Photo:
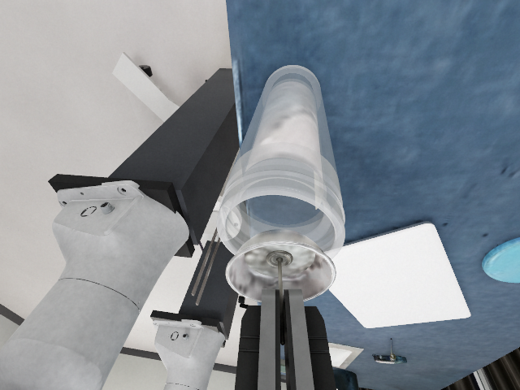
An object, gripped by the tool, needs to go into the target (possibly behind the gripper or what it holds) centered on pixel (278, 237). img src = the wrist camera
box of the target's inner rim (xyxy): [224, 195, 335, 268]
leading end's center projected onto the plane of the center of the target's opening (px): (280, 242)

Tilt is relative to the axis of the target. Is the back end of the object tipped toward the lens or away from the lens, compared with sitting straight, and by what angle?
Toward the lens, 2°

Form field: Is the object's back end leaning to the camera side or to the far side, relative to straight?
The back end leans 2° to the camera side.
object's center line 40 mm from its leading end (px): (282, 342)

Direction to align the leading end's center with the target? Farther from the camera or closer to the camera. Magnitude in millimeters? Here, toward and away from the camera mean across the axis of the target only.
closer, 3.5 mm

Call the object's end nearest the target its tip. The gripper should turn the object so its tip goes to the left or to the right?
So the tip goes to the right.

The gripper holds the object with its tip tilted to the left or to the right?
The tip is tilted to the left.
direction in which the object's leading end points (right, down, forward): [0.03, -0.64, 0.77]
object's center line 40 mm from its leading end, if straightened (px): (268, 341)
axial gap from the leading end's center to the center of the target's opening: 4.8 mm
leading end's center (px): (279, 250)
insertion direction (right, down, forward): [0.15, -0.65, 0.74]
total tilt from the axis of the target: 7°
